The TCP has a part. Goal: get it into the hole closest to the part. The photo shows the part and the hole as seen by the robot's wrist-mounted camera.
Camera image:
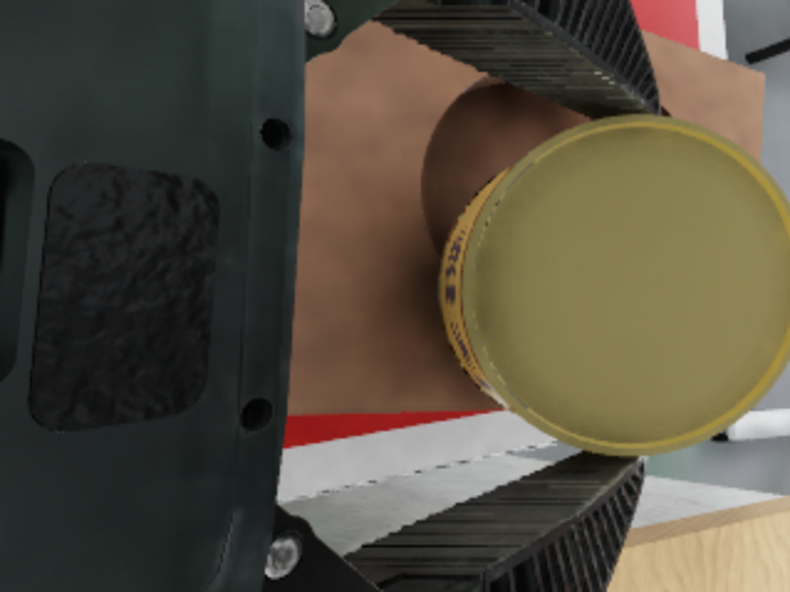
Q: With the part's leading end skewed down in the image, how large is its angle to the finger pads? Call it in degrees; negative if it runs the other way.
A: 0.2
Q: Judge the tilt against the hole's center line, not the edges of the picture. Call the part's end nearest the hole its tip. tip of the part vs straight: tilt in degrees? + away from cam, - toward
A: +11.5°
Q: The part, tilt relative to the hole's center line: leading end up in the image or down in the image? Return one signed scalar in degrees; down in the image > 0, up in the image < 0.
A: -1.0
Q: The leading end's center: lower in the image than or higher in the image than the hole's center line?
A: lower
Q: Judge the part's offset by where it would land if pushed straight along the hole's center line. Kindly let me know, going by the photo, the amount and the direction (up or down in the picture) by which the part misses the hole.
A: Down, 24 mm
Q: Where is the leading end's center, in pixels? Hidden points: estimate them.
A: [606, 283]
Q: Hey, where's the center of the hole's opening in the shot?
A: [584, 197]
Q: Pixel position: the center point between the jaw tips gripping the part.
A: [660, 283]
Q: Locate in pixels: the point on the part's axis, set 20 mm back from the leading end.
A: [630, 283]
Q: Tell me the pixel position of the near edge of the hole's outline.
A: [427, 230]
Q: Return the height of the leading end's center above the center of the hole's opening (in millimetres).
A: 8
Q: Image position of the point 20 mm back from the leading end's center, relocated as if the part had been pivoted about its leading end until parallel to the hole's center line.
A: [646, 277]
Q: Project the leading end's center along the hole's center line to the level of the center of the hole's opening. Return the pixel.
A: [592, 286]
